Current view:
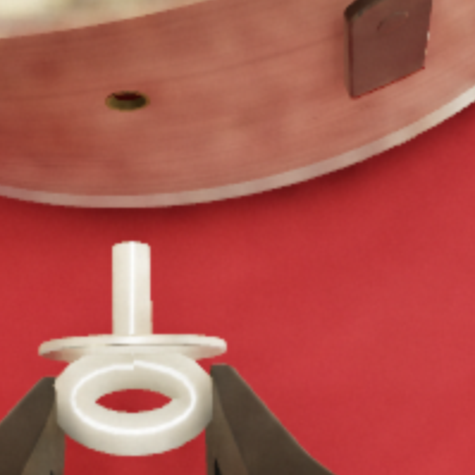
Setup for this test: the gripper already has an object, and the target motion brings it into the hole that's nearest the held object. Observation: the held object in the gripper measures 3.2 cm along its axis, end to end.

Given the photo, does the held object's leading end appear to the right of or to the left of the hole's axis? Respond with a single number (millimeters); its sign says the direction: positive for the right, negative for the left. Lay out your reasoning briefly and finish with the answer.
Leading end at [130, 247], hole at [127, 102]
Gap along the axis ≈ 27.6 mm
Pushed straight in, it lands at [126, 83]
Its miss has a component of 1.1 px to the left
Scale that way ≈ 5.88 px/mm
Offset = 1.1 / 5.88 = 0.2 mm
Final answer: -0.2

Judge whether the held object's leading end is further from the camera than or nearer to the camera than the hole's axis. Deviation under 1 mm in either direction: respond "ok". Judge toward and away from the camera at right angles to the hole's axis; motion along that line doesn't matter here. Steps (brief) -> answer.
Leading end at [130, 247], hole at [127, 102]
Gap along the axis ≈ 27.6 mm
Pushed straight in, it lands at [126, 83]
Its miss has a component of 18.9 px nearer to the camera
Scale that way ≈ 2.52 px/mm
Offset = 18.9 / 2.52 = 7.5 mm
Final answer: nearer
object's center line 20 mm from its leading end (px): [133, 378]
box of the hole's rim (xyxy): [109, 94, 145, 109]
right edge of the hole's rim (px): [145, 102]
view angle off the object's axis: 76°
